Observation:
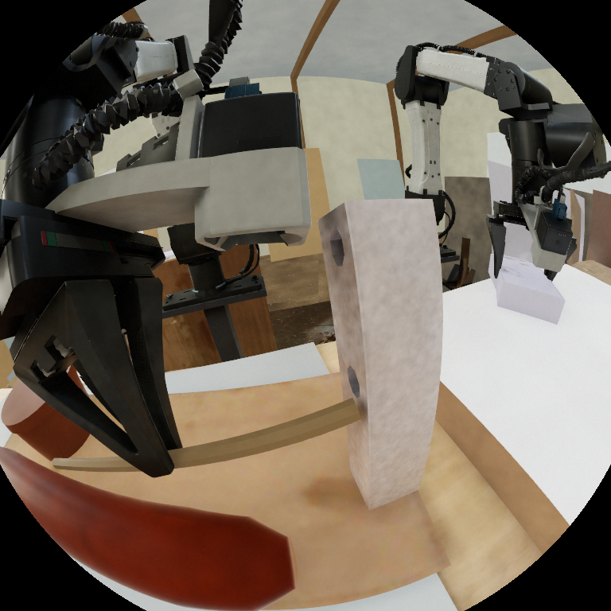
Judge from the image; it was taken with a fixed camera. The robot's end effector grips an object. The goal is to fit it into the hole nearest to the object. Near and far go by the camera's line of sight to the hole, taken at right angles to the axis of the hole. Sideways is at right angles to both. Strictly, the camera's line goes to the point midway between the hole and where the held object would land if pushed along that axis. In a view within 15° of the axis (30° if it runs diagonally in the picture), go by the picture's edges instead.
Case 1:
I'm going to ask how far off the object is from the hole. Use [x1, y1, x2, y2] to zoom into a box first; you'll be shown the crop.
[290, 340, 410, 460]
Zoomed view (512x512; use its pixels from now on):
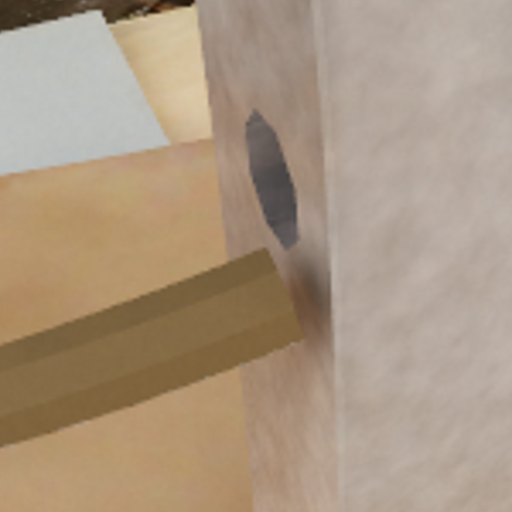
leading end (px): (285, 294)
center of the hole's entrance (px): (271, 180)
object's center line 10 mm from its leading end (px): (172, 339)
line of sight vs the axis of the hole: 75°
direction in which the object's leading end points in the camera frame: [0.93, -0.37, 0.01]
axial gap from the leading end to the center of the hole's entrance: 1.9 mm
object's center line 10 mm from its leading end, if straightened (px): (169, 327)
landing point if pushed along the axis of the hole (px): (306, 287)

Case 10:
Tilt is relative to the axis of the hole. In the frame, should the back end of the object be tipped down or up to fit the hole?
up

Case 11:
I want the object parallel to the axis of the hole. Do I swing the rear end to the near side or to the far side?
near side
